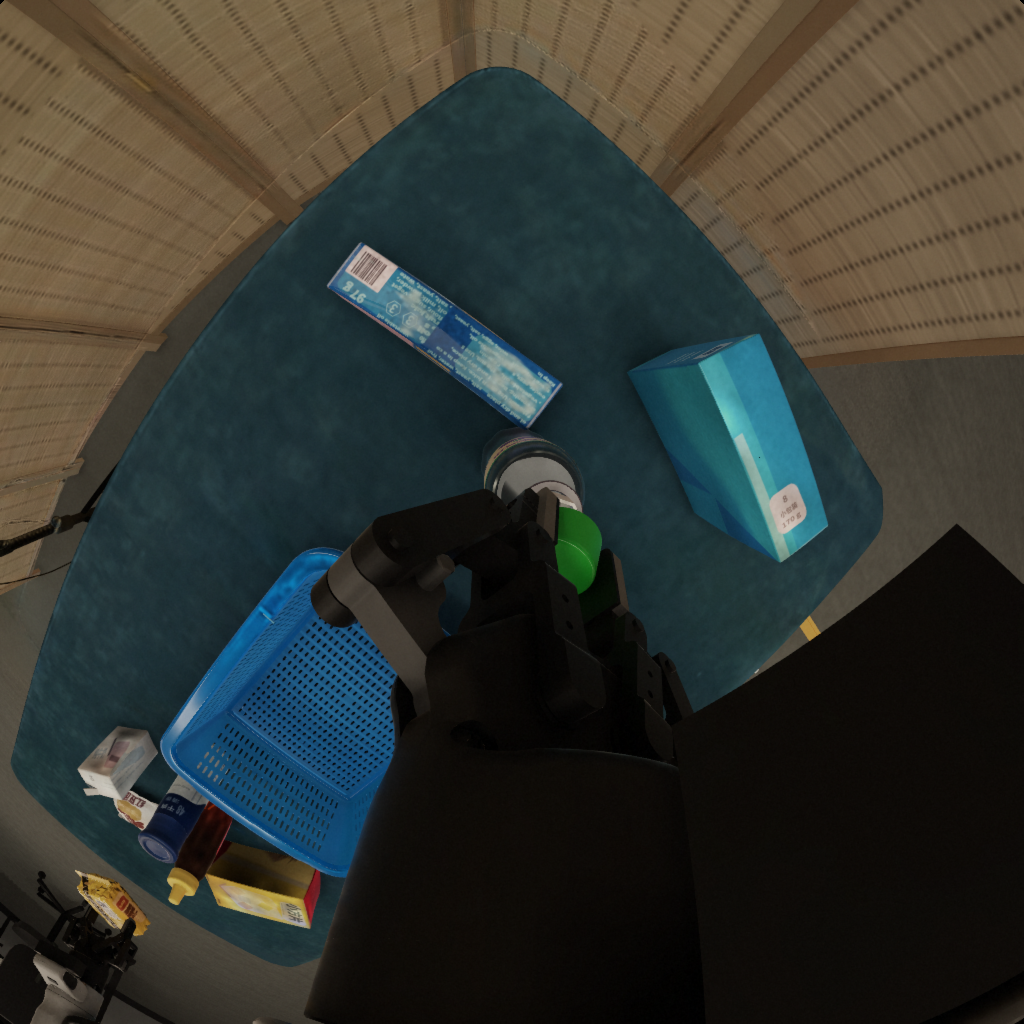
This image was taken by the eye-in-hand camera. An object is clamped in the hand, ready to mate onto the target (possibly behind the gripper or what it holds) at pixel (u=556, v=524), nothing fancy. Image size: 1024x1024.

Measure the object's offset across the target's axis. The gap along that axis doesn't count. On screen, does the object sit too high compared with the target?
Yes
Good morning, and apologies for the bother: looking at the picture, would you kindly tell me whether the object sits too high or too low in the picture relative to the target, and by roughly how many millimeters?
Too high, by 2.4 mm
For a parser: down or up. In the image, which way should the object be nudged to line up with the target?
down
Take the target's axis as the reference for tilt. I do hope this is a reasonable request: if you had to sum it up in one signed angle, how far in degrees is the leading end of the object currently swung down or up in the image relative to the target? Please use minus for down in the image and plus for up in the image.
+22°
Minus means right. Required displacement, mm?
-2.1 mm
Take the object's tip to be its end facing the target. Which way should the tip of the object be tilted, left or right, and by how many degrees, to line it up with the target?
Left, 19 degrees
